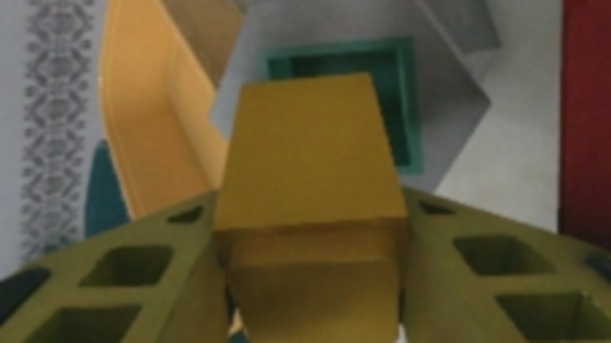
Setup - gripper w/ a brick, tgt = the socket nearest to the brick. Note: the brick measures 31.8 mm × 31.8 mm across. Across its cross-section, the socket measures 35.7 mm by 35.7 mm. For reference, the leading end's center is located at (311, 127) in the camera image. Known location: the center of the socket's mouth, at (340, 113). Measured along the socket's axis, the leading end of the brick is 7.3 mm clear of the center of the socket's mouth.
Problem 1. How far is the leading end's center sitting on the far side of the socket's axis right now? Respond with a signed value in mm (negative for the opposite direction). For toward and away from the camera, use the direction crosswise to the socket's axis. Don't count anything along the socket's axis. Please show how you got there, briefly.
Leading end at (311, 127), socket at (340, 113)
Gap along the axis ≈ 7.3 mm
Pushed straight in, it lands at (314, 112)
Its miss has a component of 3.5 px further from the camera
Scale that way ≈ 3.15 px/mm
Offset = 3.5 / 3.15 = 1.1 mm
Answer: 1.1
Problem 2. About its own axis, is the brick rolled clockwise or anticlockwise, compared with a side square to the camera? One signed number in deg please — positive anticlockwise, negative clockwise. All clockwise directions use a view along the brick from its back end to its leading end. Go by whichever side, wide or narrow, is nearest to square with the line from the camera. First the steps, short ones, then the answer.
Across its leading end, its midline runs from (251, 132) to (372, 121)
Square to the camera, that would run from (250, 129) to (372, 125)
So it's rolled about 4° anticlockwise
Answer: 4
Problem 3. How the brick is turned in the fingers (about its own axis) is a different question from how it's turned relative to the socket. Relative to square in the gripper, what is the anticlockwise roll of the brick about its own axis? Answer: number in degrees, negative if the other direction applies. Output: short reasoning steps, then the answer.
Across its leading end, its midline runs from (251, 132) to (372, 121)
Square in the fingers, that would run from (250, 128) to (372, 126)
So it's rolled about 5° anticlockwise
Answer: 5
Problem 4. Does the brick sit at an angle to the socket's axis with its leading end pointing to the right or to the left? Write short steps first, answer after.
Leading end at (311, 127)
30 mm back along its center line: (315, 237)
If it were straight, that would be at (292, 217)
The difference has a component of 25.6 px to the right
At about 5.21 px/mm, that's 25.6 / 5.21 = 4.9 mm
Its back end leans asin(4.9 / 30) = 9° that way, so its leading end points to the left
Answer: Left
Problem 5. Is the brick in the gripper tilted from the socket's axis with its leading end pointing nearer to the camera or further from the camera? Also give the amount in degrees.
Nearer, 8°
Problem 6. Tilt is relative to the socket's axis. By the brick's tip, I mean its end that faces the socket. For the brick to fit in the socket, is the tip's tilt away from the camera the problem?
No
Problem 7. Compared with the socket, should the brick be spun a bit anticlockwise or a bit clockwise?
anticlockwise
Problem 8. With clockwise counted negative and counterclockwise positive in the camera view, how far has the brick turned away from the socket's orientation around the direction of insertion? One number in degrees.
-3°
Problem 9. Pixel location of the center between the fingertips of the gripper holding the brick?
(311, 209)
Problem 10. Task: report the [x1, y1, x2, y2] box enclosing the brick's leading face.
[240, 71, 374, 175]
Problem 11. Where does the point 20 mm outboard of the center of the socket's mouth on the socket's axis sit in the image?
(335, 160)
